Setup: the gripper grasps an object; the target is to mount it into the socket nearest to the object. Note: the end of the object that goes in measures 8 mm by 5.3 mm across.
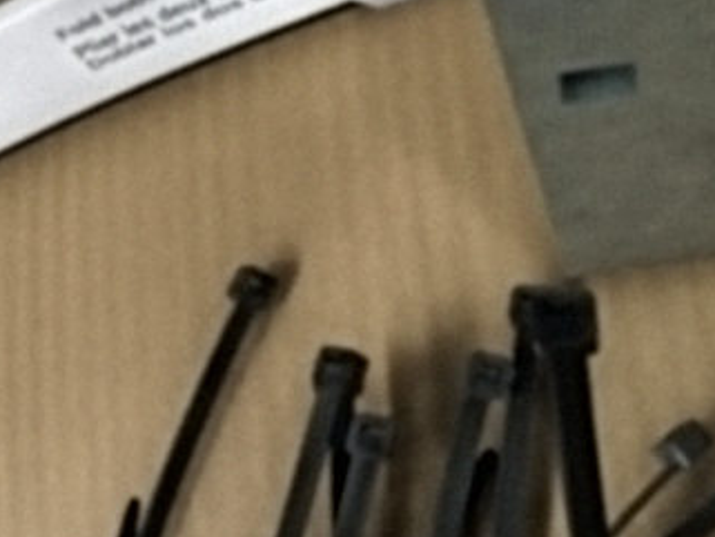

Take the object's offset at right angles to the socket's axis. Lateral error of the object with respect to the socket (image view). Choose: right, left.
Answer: Left
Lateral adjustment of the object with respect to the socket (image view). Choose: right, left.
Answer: Right
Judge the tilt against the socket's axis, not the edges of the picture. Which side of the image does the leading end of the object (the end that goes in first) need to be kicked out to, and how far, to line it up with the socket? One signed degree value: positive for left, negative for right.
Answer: -8°
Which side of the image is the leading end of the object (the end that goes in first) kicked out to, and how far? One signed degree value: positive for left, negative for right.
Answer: 8°
